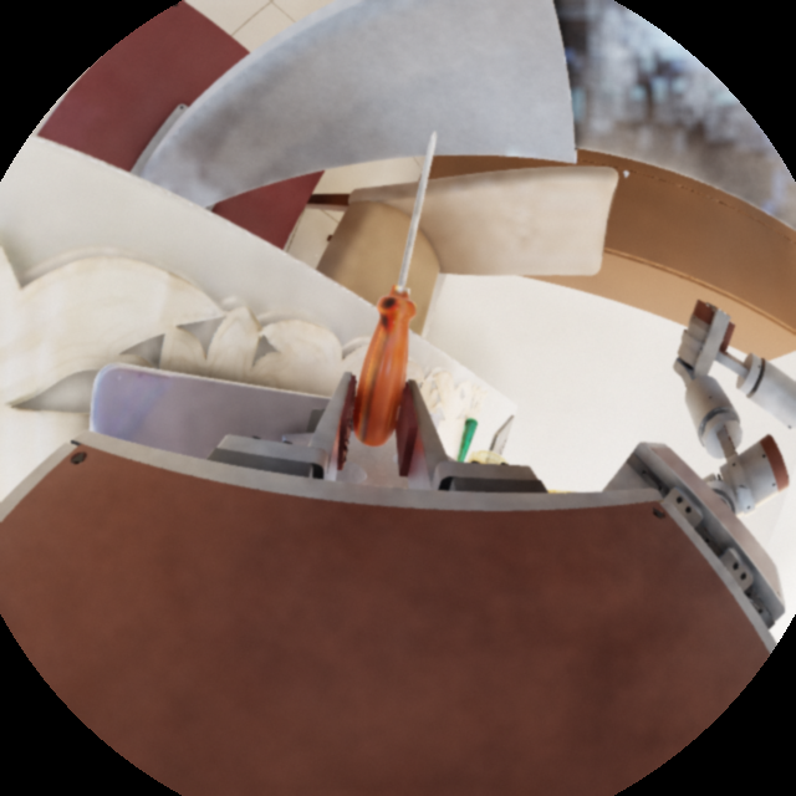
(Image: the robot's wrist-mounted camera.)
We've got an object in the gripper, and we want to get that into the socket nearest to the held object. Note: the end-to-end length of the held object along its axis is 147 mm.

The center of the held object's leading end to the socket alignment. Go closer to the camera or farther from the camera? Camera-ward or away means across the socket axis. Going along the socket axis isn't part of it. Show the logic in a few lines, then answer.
Leading end at [370, 443], socket at [340, 471]
Gap along the axis ≈ 15.3 mm
Pushed straight in, it lands at [365, 471]
Its miss has a component of 4.1 px farther from the camera
Scale that way ≈ 1.07 px/mm
Offset = 4.1 / 1.07 = 3.8 mm
So: Closer
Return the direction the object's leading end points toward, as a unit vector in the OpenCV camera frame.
[-0.20, 0.95, 0.26]
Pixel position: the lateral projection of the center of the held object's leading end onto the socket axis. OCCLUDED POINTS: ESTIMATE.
[345, 442]
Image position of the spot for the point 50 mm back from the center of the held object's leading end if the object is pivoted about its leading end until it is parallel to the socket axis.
[392, 333]
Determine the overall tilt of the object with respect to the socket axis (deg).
1 degree
